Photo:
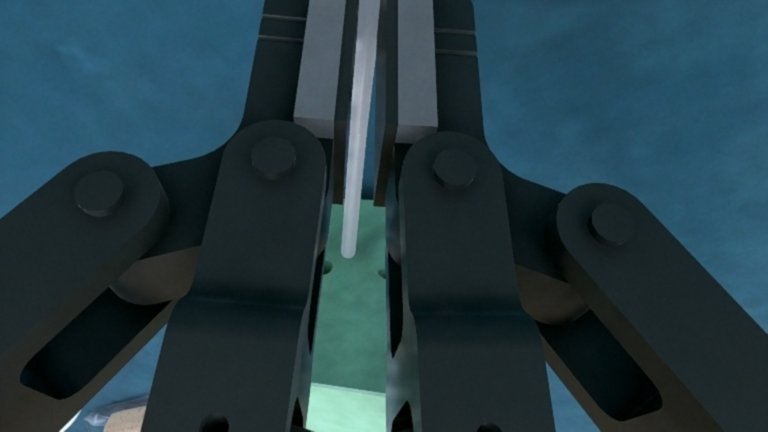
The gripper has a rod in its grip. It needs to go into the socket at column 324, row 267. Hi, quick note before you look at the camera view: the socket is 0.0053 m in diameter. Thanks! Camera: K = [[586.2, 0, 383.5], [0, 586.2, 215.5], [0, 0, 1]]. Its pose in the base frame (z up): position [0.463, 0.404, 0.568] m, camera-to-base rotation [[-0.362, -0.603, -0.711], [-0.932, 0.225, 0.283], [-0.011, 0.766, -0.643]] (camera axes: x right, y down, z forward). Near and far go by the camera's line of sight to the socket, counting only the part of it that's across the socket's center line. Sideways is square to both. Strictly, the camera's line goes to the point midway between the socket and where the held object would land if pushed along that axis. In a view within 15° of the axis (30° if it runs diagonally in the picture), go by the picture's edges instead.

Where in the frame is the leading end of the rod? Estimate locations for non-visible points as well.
x=348, y=252
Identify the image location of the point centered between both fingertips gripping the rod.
x=369, y=14
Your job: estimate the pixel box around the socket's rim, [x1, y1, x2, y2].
[316, 260, 332, 274]
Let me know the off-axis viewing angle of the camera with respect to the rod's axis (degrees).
28
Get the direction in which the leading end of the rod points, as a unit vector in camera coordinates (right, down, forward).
[-0.09, 0.53, 0.84]
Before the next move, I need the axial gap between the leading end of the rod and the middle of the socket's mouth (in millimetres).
3.7
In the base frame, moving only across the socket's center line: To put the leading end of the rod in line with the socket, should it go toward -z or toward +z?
+z
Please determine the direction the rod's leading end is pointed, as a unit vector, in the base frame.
[-0.89, 0.44, -0.14]
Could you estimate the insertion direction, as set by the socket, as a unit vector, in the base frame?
[-0.98, 0.19, 0.00]
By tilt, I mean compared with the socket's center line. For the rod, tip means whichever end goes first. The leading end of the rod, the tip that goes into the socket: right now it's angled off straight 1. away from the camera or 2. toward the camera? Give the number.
1
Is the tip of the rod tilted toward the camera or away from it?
away
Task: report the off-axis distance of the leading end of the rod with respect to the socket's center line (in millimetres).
8.6
